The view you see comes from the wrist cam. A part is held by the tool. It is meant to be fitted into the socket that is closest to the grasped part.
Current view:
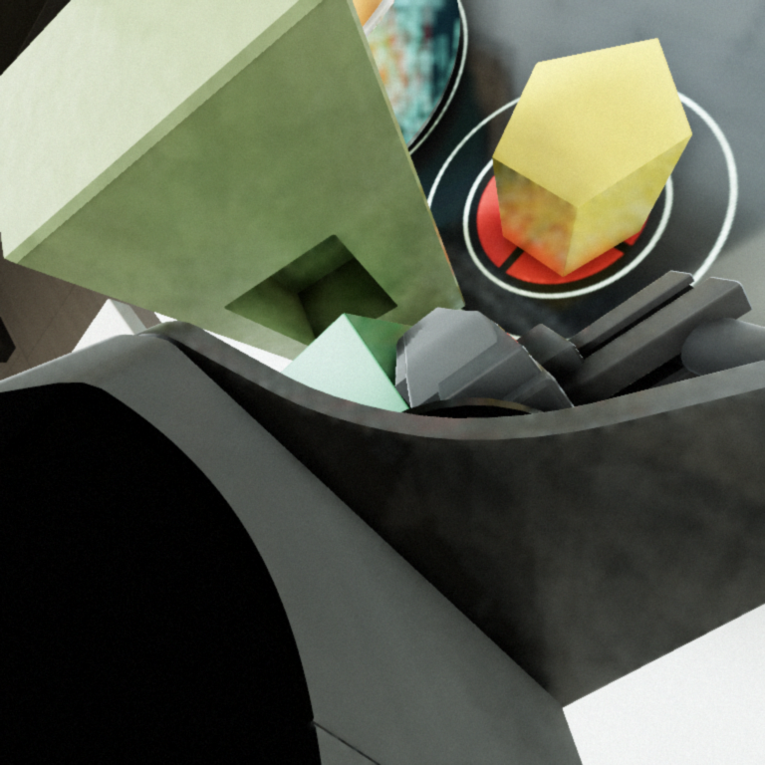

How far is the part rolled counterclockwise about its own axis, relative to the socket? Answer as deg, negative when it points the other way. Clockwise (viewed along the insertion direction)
10
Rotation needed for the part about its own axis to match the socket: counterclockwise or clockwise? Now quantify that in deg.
Clockwise, 10 deg
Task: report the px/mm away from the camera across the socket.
2.1
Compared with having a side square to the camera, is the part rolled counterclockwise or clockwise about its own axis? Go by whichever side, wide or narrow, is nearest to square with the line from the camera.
Counterclockwise
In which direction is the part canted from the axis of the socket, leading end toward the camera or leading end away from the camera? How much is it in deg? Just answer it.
Toward, 5 deg
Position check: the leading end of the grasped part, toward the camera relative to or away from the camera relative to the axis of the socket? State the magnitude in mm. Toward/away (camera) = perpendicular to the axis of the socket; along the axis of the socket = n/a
0 mm
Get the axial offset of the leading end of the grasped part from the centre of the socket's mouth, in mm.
14 mm
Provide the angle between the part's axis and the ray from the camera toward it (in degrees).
73 deg
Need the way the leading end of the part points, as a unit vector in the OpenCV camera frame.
[-0.55, -0.81, 0.18]
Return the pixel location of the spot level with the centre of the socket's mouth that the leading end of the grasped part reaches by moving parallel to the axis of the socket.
[327, 306]
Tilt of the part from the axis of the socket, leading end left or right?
Left
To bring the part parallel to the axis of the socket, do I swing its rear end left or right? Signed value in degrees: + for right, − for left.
-10
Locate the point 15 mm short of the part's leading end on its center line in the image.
[382, 406]
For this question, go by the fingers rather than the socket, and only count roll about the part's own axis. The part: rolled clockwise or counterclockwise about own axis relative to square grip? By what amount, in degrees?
Counterclockwise, 7 deg
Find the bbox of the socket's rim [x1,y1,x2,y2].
[222, 233, 398, 351]
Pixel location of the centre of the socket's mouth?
[325, 306]
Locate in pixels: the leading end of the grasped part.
[347, 354]
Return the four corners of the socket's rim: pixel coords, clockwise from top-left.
[222, 307], [334, 233], [398, 306], [320, 351]
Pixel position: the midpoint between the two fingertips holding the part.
[384, 401]
